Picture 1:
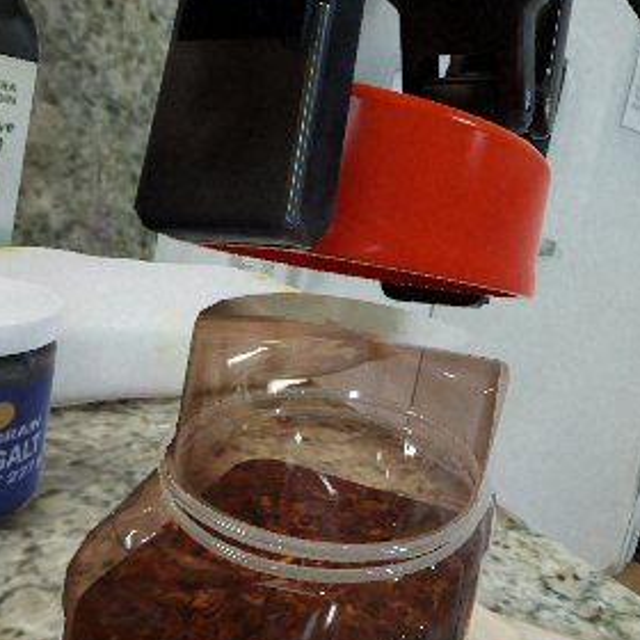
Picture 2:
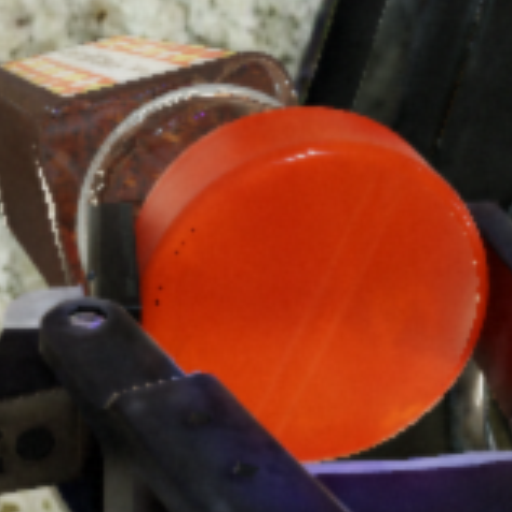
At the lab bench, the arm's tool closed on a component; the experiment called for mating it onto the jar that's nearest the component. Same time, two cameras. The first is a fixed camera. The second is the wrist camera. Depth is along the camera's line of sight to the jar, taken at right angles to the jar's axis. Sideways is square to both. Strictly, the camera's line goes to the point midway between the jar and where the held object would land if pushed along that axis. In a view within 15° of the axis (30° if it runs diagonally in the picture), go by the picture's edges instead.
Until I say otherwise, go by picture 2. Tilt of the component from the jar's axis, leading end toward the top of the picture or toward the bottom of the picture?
Up

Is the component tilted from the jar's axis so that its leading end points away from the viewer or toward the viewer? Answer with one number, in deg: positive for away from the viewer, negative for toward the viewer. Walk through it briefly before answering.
Leading end at (292, 262)
20 mm back along its center line: (318, 314)
If it were straight, that would be at (347, 295)
The difference has a component of 12.7 px toward the viewer
At about 5.46 px/mm, that's 12.7 / 5.46 = 2.3 mm
Its tail end leans asin(2.3 / 20) = 7° that way, so its leading end points away from the viewer
=> 7

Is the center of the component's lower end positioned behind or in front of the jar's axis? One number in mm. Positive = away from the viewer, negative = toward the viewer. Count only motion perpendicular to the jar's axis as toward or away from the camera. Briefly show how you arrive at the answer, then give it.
Picture 2: leading end at (292, 262), jar at (251, 243)
Picture 1: leading end at (358, 274), jar at (361, 337)
Let g be the gap along the axis, d the offset away from picture 2's camera, and s the offset downward in picture 2
s ≈ -0.8 mm
In picture 2 it looks 7.8 mm out along the axis: 0.45 g + 0.89 d = 7.8
In picture 1 it looks 9.6 mm out along the axis: 0.95 g - 0.15 d + 0.27 s = 9.6
Solving: g = 10.9 mm, d = 3.3 mm
=> 3.3

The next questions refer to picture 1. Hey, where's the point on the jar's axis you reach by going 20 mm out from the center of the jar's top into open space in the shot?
(385, 219)

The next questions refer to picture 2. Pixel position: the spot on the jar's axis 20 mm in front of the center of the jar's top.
(299, 272)

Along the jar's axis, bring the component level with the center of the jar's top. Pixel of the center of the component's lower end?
(267, 247)

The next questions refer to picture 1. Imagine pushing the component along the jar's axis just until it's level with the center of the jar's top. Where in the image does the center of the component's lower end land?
(345, 339)
